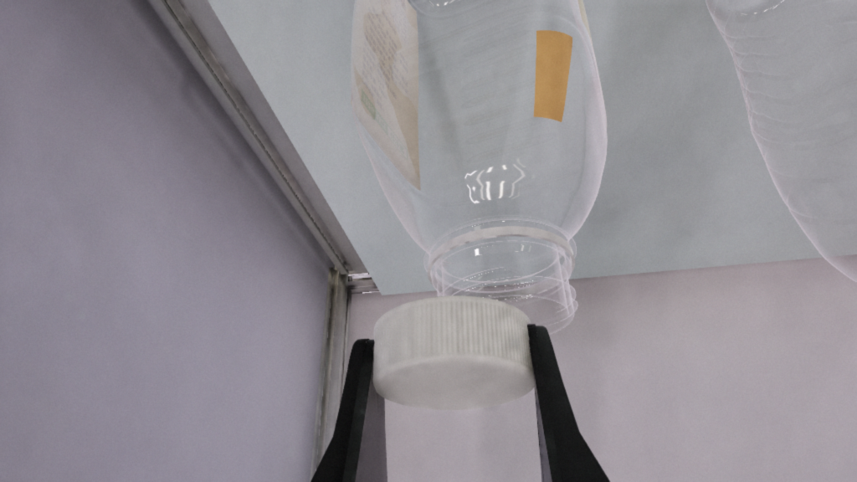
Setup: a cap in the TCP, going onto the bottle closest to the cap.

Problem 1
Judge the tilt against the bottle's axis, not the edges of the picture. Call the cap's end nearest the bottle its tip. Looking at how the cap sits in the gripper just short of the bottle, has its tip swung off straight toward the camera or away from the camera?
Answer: Its tip has swung 3.5° away from the camera.
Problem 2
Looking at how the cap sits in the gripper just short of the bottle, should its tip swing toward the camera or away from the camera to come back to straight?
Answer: Its tip should swing 3.5° toward the camera.
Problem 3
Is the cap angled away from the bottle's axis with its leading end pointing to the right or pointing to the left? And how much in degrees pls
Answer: right, 0.4 degrees
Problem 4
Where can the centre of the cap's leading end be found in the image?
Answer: [452, 331]
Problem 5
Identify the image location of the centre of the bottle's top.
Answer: [505, 322]
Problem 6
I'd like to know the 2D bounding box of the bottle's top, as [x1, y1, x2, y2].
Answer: [439, 294, 575, 343]
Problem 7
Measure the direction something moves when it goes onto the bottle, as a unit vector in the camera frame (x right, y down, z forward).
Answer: [-0.02, -0.86, 0.51]
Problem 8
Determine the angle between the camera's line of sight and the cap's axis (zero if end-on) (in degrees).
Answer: 66.4 degrees
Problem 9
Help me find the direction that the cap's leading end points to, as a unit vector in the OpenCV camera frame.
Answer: [-0.01, -0.83, 0.56]
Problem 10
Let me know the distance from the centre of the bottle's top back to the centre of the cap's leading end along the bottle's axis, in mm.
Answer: 2.2 mm
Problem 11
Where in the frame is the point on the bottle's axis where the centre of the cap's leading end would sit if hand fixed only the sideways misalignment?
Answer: [506, 329]
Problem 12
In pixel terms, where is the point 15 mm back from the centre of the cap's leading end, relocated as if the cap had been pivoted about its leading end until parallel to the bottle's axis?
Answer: [454, 386]
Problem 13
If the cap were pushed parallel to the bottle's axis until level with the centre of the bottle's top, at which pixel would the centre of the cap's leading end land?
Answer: [451, 323]
